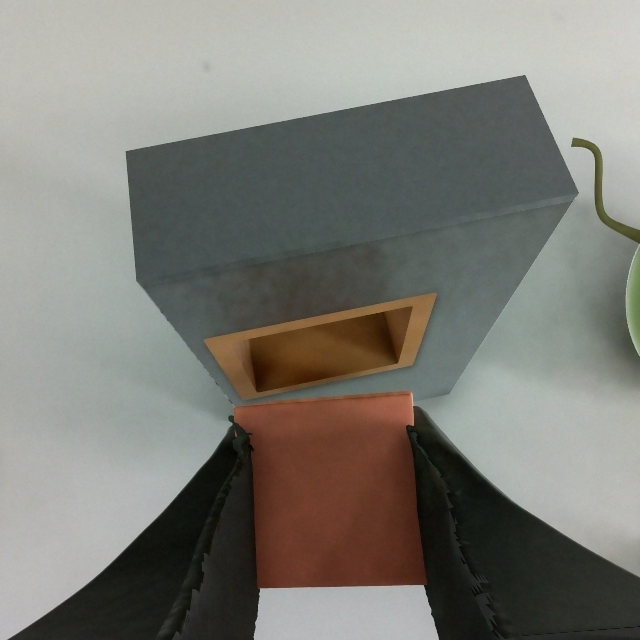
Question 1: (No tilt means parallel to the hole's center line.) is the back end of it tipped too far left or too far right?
left
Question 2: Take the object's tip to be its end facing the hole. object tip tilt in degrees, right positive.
8
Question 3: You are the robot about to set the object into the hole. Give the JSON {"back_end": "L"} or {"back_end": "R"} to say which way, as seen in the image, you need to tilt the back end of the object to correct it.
{"back_end": "R"}
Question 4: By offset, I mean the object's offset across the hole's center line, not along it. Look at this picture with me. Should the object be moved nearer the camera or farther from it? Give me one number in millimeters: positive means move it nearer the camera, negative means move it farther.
+2.6 mm
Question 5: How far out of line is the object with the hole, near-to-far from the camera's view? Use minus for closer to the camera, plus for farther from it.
+2.6 mm
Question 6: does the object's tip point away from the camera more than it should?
no
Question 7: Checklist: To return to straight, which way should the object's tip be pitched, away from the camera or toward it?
The tip should be pitched 16° away from the camera.
